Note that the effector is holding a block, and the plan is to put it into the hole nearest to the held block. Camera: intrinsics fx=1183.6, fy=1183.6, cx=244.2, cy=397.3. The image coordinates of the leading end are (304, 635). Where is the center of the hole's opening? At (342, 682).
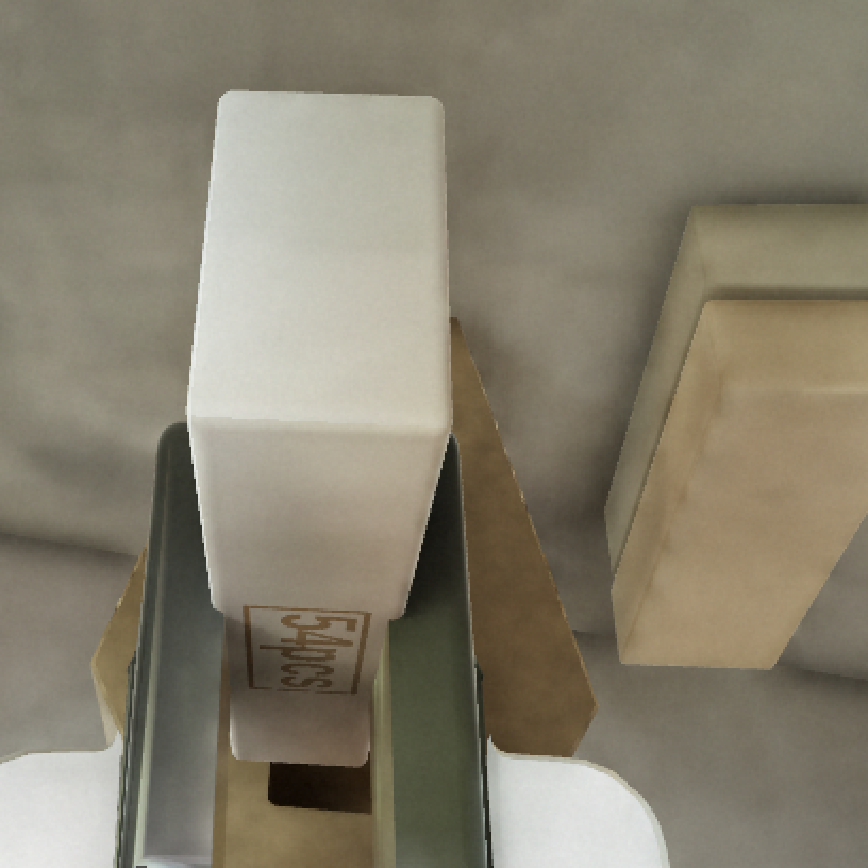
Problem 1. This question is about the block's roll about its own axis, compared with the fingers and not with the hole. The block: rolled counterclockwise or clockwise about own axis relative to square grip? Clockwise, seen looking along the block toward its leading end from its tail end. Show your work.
Across its leading end, its midline runs from (240, 631) to (368, 638)
Square in the fingers, that would run from (240, 633) to (368, 636)
So it's rolled about 2° clockwise
Final answer: clockwise
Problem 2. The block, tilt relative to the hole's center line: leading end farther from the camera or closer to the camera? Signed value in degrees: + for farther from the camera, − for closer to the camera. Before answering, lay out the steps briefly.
Leading end at (304, 635)
50 mm back along its center line: (315, 420)
If it were straight, that would be at (334, 353)
The difference has a component of 65.5 px closer to the camera
At about 9.96 px/mm, that's 65.5 / 9.96 = 6.6 mm
Its tail end leans asin(6.6 / 50) = 8° that way, so its leading end points farther from the camera
Final answer: 8
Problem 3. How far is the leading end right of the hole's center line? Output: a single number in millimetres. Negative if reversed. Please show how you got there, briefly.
Leading end at (304, 635), hole at (342, 682)
Gap along the axis ≈ 8.2 mm
Pushed straight in, it lands at (300, 666)
Its miss has a component of 43.7 px left
Scale that way ≈ 8.47 px/mm
Offset = 43.7 / 8.47 = 5.2 mm
Final answer: -5.2
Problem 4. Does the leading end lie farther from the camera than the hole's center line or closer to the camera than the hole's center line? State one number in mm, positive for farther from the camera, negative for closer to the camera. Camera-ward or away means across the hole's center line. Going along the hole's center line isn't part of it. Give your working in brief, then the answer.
Leading end at (304, 635), hole at (342, 682)
Gap along the axis ≈ 8.2 mm
Pushed straight in, it lands at (300, 666)
Its miss has a component of 9.6 px farther from the camera
Scale that way ≈ 7.84 px/mm
Offset = 9.6 / 7.84 = 1.2 mm
Final answer: 1.2
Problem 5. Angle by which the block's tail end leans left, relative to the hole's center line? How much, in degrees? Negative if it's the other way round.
1
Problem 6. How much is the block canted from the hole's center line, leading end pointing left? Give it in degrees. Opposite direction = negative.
-1
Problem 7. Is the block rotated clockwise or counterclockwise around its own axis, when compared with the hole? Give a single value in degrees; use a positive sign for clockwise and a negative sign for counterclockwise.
-1
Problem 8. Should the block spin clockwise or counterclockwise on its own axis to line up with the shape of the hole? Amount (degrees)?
1 degree clockwise
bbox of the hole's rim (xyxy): [266, 565, 409, 817]
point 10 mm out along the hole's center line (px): (349, 645)
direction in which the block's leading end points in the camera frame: [0.03, 0.50, 0.86]
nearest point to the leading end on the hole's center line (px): (348, 652)
